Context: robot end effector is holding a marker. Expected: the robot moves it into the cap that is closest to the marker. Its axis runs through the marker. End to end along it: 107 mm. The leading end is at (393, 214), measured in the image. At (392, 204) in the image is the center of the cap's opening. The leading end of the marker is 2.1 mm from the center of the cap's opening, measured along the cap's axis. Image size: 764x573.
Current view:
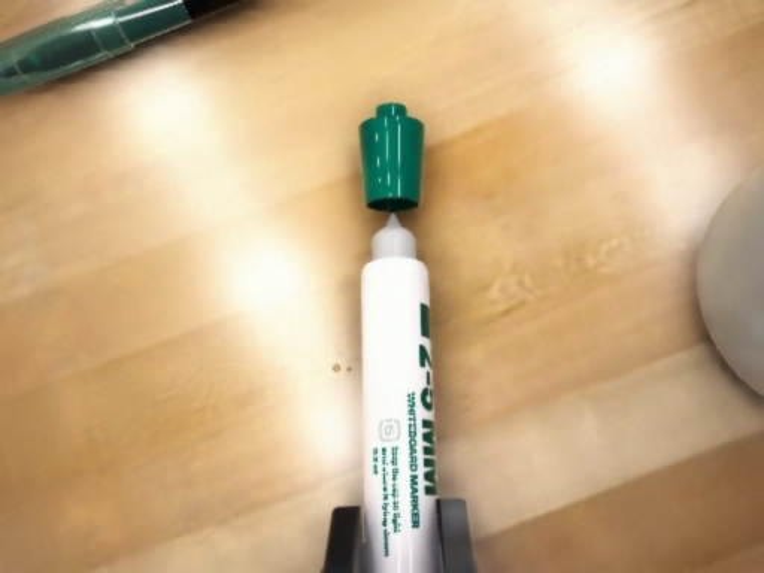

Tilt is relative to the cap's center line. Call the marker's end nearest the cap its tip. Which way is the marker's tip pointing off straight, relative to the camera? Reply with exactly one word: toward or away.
away
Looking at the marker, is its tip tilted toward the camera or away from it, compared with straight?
away
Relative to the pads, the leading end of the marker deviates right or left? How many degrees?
Right, 1°
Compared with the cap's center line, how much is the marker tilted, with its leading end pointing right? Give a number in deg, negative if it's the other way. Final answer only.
-1
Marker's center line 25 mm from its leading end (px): (395, 302)
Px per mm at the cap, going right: 3.7
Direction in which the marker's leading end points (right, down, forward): [-0.02, -0.95, 0.31]
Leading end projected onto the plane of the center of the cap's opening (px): (392, 206)
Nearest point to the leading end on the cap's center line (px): (392, 212)
